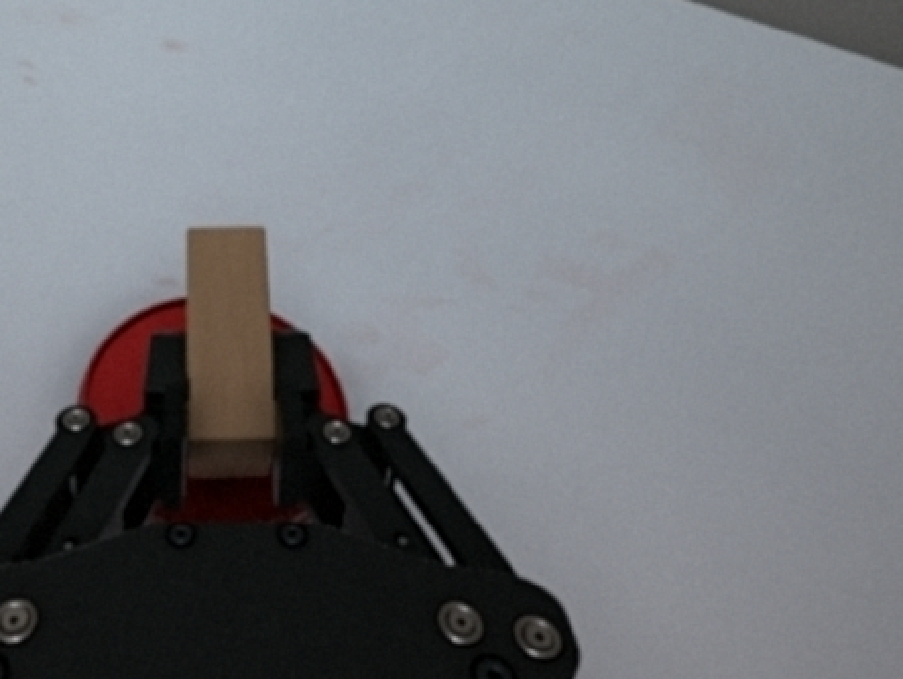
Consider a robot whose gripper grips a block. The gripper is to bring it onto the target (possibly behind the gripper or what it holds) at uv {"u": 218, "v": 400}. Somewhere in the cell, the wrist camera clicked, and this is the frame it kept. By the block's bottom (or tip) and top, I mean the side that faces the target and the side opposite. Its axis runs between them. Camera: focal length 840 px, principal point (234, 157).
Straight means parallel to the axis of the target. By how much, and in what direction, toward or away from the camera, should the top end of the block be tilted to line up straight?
18° away from the camera
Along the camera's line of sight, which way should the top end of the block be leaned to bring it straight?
Away from the camera
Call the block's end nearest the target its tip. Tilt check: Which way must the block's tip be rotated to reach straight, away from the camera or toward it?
The tip must be rotated 18° toward the camera.
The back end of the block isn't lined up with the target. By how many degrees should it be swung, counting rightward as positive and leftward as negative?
+4°
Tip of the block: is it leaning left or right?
Right.
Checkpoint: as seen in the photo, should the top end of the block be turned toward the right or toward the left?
right
